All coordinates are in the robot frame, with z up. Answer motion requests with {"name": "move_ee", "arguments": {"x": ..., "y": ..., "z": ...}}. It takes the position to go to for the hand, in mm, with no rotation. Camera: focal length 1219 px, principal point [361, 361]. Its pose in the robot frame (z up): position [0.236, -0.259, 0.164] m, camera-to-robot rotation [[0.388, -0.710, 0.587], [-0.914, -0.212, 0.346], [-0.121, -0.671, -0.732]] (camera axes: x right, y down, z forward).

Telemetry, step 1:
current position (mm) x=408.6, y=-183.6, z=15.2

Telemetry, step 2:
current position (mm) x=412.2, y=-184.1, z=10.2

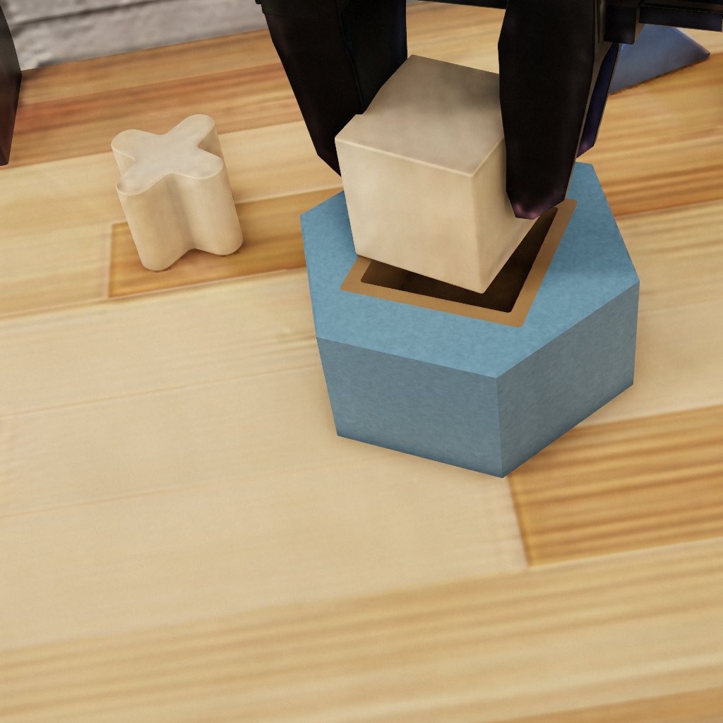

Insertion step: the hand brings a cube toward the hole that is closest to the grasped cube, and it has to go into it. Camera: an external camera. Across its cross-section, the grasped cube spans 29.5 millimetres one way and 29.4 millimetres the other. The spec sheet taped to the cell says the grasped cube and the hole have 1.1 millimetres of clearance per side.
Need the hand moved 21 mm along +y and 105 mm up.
{"name": "move_ee", "arguments": {"x": 412.2, "y": -163.1, "z": 115.2}}
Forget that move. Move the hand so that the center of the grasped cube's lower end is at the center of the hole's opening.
{"name": "move_ee", "arguments": {"x": 408.9, "y": -187.0, "z": 9.7}}
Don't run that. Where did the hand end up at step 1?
x=408.6, y=-183.6, z=15.2
